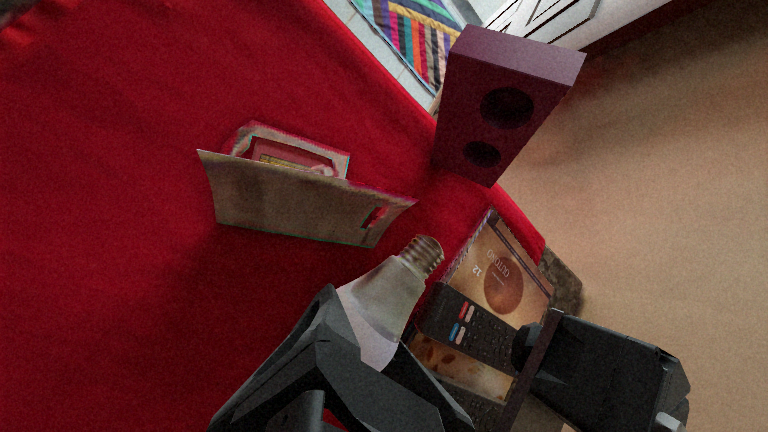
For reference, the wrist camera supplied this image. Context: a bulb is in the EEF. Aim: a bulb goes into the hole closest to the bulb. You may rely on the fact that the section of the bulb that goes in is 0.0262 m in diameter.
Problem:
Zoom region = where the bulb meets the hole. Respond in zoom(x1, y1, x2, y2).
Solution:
zoom(260, 100, 570, 410)
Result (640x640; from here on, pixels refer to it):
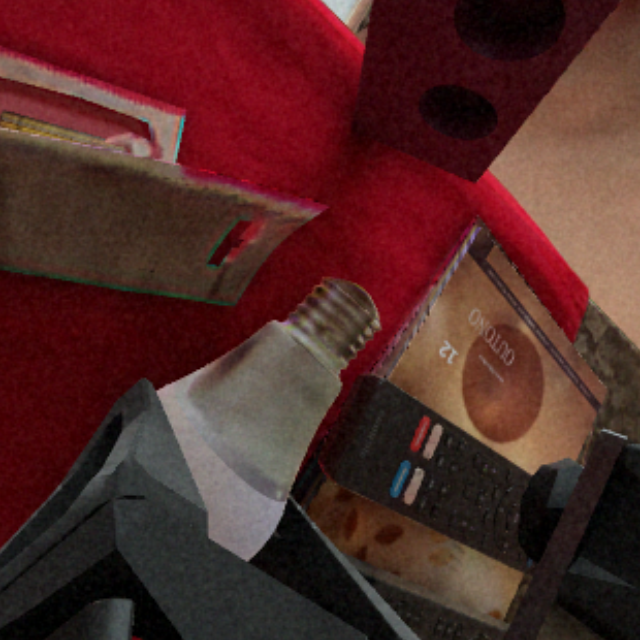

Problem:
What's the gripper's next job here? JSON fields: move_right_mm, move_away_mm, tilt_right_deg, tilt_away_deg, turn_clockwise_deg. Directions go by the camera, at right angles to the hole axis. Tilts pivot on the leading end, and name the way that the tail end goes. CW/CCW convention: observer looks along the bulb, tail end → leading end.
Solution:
{"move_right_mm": 0.1, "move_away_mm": -0.1, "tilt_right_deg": 14, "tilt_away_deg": -5, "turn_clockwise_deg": 0}
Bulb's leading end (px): (362, 290)
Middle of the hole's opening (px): (456, 113)
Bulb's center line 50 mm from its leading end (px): (263, 399)
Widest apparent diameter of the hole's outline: 82 px
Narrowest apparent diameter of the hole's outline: 51 px
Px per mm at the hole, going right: 2.7
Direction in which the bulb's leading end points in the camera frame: [0.68, -0.72, 0.09]
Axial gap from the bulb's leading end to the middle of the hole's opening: 80 mm
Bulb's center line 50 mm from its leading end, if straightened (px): (291, 424)
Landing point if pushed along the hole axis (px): (455, 114)
